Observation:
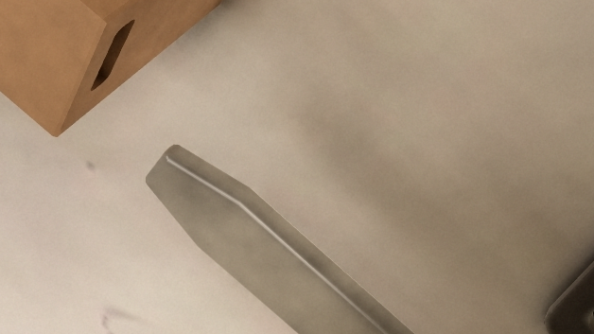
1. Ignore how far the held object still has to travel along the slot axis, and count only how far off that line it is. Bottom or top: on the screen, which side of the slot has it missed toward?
bottom

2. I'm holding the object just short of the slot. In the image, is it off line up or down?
down

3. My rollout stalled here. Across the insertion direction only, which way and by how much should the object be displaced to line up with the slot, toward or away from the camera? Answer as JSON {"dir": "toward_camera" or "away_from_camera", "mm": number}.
{"dir": "away_from_camera", "mm": 3.1}

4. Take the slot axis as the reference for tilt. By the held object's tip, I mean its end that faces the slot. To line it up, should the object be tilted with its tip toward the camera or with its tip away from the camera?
Tilt it 4° with its tip away from the camera.

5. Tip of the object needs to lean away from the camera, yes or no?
Yes
